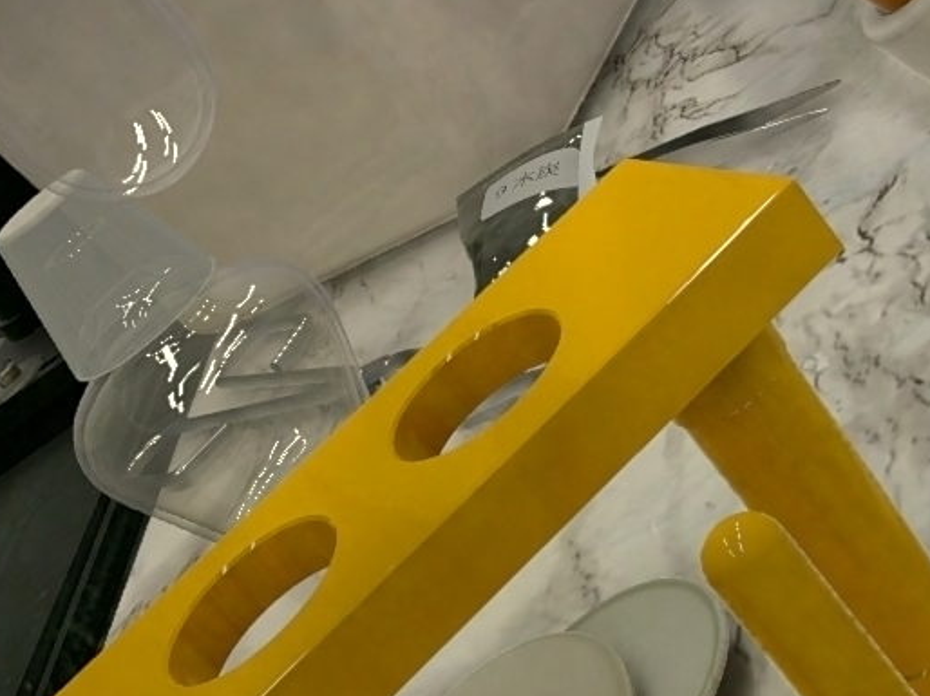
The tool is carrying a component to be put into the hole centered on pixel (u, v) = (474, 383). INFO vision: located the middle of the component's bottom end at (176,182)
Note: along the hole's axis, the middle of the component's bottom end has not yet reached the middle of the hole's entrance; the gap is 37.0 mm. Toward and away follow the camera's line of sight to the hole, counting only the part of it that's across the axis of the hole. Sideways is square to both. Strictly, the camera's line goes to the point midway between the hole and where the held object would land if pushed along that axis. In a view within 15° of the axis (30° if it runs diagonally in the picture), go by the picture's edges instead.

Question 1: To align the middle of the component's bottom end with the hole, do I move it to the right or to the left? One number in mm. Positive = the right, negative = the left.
9
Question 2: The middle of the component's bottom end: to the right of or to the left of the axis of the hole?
left
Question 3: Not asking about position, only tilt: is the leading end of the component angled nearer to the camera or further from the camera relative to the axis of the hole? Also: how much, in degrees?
nearer, 8.2°
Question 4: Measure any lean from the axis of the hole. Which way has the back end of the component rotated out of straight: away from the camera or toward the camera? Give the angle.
Away from the camera, 8.2°
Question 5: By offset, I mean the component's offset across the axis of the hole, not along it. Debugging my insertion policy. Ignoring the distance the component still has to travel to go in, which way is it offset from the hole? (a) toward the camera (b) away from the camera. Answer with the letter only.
a
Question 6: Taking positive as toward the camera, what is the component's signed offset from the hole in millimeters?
+10 mm
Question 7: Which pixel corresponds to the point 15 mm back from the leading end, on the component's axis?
(59,40)
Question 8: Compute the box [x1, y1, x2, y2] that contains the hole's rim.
[392, 312, 559, 458]
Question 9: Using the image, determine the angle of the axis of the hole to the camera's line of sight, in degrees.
68.2°
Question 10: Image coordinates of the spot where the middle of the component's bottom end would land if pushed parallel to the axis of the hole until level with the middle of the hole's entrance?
(434,467)
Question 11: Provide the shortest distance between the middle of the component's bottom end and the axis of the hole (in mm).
13 mm
